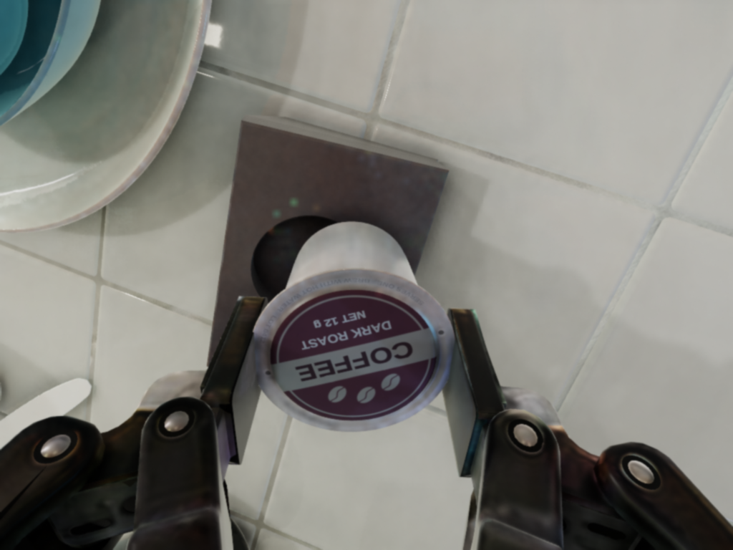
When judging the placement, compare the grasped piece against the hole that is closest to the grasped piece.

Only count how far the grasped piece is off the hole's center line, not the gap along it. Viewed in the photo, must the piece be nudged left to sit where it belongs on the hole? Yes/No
Yes

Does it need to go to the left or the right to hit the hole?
left

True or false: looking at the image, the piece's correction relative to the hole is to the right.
False

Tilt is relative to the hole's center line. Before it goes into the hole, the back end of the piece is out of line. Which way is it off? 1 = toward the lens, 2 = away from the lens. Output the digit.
2

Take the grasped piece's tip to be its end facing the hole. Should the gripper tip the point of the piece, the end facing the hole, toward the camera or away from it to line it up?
Away from it

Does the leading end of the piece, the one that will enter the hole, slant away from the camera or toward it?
toward

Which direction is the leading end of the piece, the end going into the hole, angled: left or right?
right

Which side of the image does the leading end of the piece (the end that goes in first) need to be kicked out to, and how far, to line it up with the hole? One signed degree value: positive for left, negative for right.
7°

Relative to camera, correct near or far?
Far
